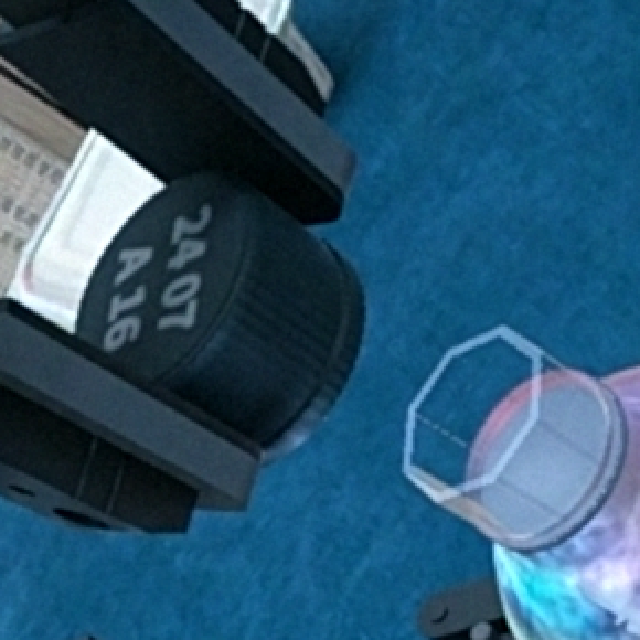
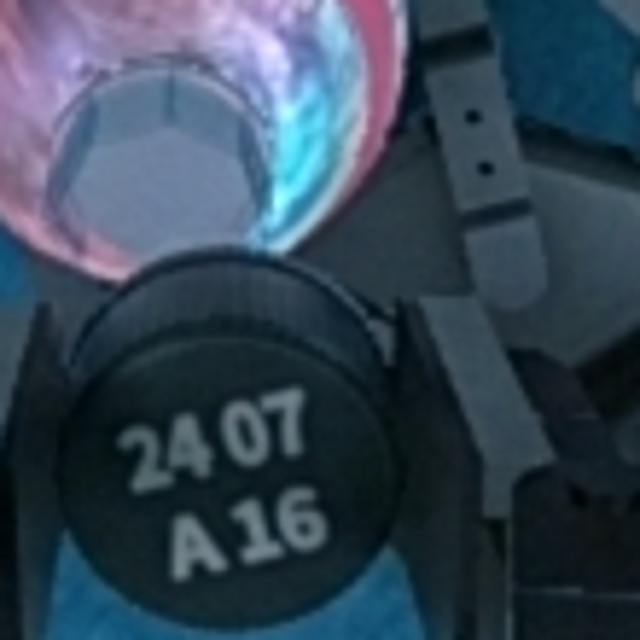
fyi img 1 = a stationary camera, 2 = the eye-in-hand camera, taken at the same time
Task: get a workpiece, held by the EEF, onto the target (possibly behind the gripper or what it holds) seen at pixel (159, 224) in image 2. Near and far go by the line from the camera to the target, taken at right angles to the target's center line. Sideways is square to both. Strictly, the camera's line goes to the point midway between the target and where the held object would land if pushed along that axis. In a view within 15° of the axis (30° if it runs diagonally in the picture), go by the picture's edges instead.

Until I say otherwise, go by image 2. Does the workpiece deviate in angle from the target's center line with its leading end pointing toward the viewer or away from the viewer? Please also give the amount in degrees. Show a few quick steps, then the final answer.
Leading end at [225, 398]
10 mm back along its center line: [227, 443]
If it were straight, that would be at [229, 454]
The difference has a component of 10.9 px toward the viewer
At about 9.47 px/mm, that's 10.9 / 9.47 = 1.2 mm
Its back end leans asin(1.2 / 10) = 7° that way, so its leading end points away from the viewer
Answer: Away, 7 degrees

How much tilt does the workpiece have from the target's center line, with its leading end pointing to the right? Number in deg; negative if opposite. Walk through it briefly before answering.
Leading end at [225, 398]
10 mm back along its center line: [227, 443]
If it were straight, that would be at [229, 454]
The difference has a component of 1.0 px to the left
At about 11.15 px/mm, that's 1.0 / 11.15 = 0.1 mm
Its back end leans asin(0.1 / 10) = 1° that way, so its leading end points to the right
Answer: 1

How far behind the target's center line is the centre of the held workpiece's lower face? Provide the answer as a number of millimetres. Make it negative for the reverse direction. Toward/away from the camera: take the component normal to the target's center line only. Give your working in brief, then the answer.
Image 2: leading end at [225, 398], target at [159, 224]
Image 1: leading end at [267, 359], target at [469, 413]
Let g be the gap along the axis, d the offset away from image 2's camera, and s the offset to the right in image 2
s ≈ 6.4 mm
In image 2 it looks 16.4 mm out along the axis: 0.42 g + 0.91 d - 0.04 s = 16.4
In image 1 it looks 24.3 mm out along the axis: 0.78 g + 0.56 d - 0.27 s = 24.3
Solving: g = 30.3 mm, d = 4.3 mm
Answer: 4.3

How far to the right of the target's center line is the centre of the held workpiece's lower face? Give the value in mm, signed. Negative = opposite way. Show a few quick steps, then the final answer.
Leading end at [225, 398], target at [159, 224]
Gap along the axis ≈ 30.0 mm
Pushed straight on, it lands at [218, 260]
Its miss has a component of 57.8 px to the right
Scale that way ≈ 9.06 px/mm
Offset = 57.8 / 9.06 = 6.4 mm
Answer: 6.4
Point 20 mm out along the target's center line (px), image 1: [364, 345]
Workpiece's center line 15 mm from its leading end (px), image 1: [179, 299]
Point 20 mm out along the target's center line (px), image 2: [158, 308]
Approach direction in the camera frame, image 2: [0.02, -0.45, 0.89]
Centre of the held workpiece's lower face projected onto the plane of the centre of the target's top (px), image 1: [434, 458]

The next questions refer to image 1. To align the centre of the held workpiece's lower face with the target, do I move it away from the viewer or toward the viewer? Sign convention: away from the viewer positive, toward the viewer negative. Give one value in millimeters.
-1.5

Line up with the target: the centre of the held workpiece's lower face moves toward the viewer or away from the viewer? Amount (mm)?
Toward, 1.5 mm
